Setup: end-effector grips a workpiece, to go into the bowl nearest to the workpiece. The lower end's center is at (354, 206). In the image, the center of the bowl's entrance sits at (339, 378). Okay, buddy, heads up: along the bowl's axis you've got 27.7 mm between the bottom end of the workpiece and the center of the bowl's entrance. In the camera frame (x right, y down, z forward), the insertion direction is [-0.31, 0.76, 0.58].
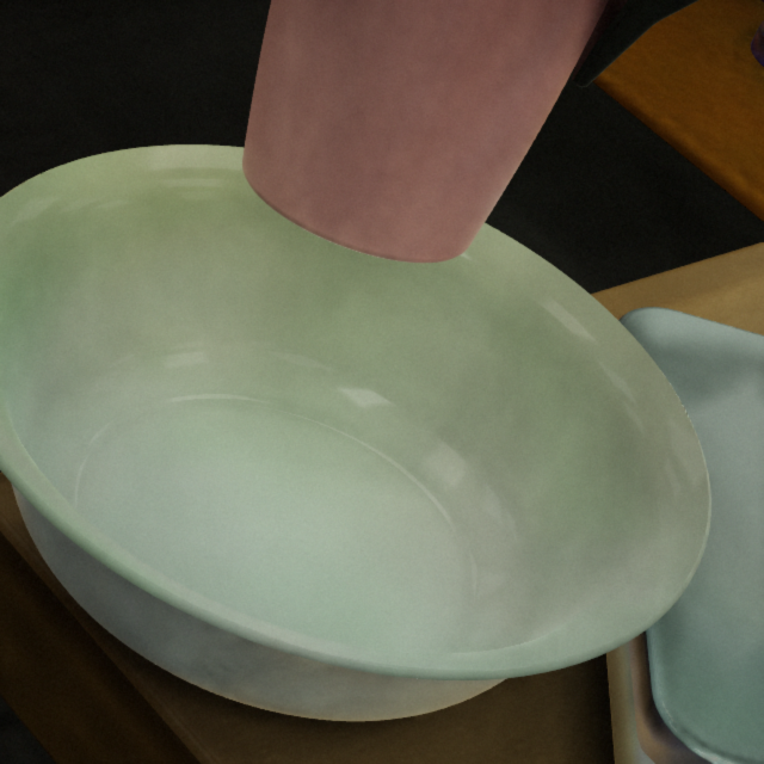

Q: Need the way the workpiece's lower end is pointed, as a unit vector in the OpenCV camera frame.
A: [-0.33, 0.84, 0.42]
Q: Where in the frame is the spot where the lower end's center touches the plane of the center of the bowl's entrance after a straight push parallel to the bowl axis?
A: (313, 315)
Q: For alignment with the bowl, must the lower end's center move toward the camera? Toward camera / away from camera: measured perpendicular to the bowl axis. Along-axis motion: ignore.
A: Yes
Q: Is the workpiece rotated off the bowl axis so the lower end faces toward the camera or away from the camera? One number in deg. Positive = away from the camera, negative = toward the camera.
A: -10.5
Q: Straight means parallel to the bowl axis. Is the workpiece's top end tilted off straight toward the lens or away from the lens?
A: Away from the lens, 10.5 degrees.
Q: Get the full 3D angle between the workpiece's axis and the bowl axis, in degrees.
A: 10.5°
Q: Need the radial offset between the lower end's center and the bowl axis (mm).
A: 19.6 mm
